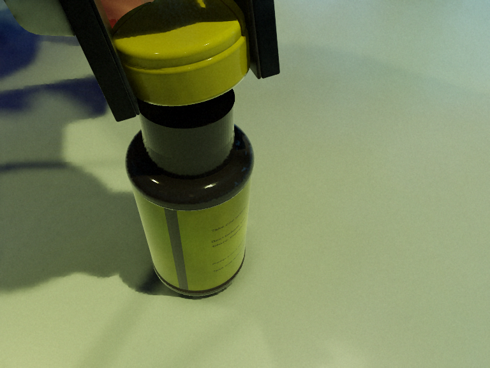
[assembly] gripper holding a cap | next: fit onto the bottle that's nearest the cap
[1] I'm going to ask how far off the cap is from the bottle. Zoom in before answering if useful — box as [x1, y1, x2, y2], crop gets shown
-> [90, 0, 290, 200]
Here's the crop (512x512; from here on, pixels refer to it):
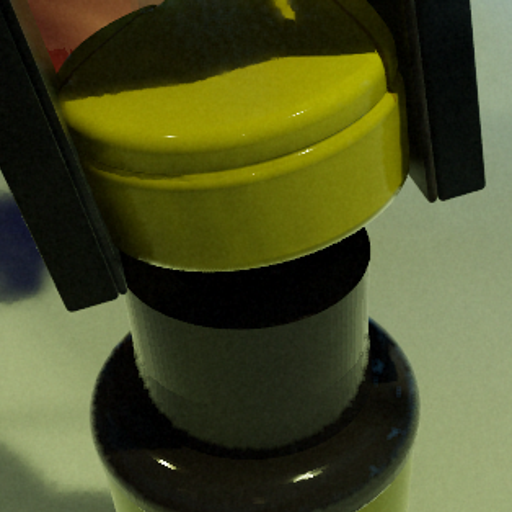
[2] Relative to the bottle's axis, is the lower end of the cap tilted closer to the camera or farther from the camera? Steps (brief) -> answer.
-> Lower end at [252, 174]
10 mm back along its center line: [233, 98]
If it were straight, that would be at [245, 99]
The difference has a component of 2.1 px farther from the camera
At about 4.31 px/mm, that's 2.1 / 4.31 = 0.5 mm
Its back end leans asin(0.5 / 10) = 3° that way, so its lower end points closer to the camera
So: closer
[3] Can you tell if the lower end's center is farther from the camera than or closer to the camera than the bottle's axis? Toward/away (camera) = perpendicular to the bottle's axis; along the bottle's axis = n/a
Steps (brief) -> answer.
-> Lower end at [252, 174], bottle at [244, 245]
Gap along the axis ≈ 8.3 mm
Pushed straight on, it lands at [257, 229]
Its miss has a component of 14.4 px farther from the camera
Scale that way ≈ 4.57 px/mm
Offset = 14.4 / 4.57 = 3.2 mm
So: farther
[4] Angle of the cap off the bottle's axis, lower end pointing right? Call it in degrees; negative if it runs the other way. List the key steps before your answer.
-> Lower end at [252, 174]
10 mm back along its center line: [233, 98]
If it were straight, that would be at [245, 99]
The difference has a component of 12.1 px left
At about 8.52 px/mm, that's 12.1 / 8.52 = 1.4 mm
Its back end leans asin(1.4 / 10) = 8° that way, so its lower end points right
So: 8
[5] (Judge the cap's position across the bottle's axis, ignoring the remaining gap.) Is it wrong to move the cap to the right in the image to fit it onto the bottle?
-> Yes
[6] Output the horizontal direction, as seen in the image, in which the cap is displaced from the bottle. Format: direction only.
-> right
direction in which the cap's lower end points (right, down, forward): [0.11, 0.66, 0.74]
